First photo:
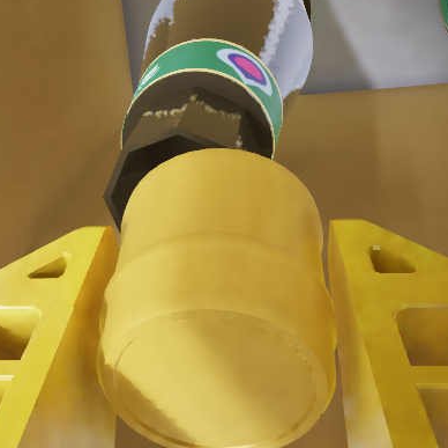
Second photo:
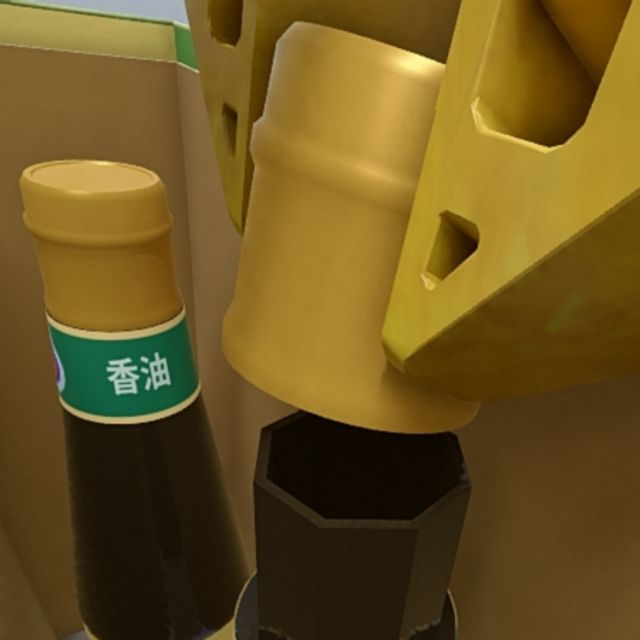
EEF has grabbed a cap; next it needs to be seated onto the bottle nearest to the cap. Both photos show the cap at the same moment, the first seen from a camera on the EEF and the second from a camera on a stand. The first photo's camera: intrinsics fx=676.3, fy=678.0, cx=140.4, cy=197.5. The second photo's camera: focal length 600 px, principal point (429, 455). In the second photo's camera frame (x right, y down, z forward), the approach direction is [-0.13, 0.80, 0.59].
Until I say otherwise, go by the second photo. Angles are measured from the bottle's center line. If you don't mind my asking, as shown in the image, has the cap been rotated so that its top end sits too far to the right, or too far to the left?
Its top end sits 10° too far to the right.

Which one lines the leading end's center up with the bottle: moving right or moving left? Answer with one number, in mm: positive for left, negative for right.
-2

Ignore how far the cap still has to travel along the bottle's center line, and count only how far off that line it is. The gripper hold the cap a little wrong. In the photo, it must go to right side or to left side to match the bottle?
Right side

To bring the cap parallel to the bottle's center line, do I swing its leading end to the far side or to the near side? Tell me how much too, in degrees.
far side, 9 deg

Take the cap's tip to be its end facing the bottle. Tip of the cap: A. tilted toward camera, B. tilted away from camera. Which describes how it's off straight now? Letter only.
A

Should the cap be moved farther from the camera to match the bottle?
No

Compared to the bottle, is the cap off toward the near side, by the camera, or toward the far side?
Toward the far side, 8 mm.
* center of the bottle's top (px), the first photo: (177, 201)
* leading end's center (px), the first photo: (220, 231)
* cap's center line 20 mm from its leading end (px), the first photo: (216, 314)
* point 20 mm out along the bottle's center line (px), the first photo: (160, 250)
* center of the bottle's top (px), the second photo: (365, 455)
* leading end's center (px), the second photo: (355, 369)
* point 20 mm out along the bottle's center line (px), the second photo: (378, 308)
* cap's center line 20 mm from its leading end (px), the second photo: (397, 212)
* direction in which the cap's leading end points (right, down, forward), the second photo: [-0.30, 0.85, 0.44]
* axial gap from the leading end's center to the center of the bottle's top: 8 mm
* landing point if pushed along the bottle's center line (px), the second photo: (352, 418)
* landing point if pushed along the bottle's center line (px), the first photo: (223, 214)

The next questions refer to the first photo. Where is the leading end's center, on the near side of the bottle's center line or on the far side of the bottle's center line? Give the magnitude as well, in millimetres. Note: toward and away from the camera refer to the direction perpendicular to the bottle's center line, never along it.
0 mm

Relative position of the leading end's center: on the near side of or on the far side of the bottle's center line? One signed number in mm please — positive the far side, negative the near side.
0

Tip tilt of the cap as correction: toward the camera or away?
As correction, the tip should be tilted 12° away from the camera.

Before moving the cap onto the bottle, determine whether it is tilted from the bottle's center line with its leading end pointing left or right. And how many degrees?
left, 6 deg

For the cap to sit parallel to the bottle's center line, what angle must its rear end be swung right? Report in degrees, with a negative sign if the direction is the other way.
-6
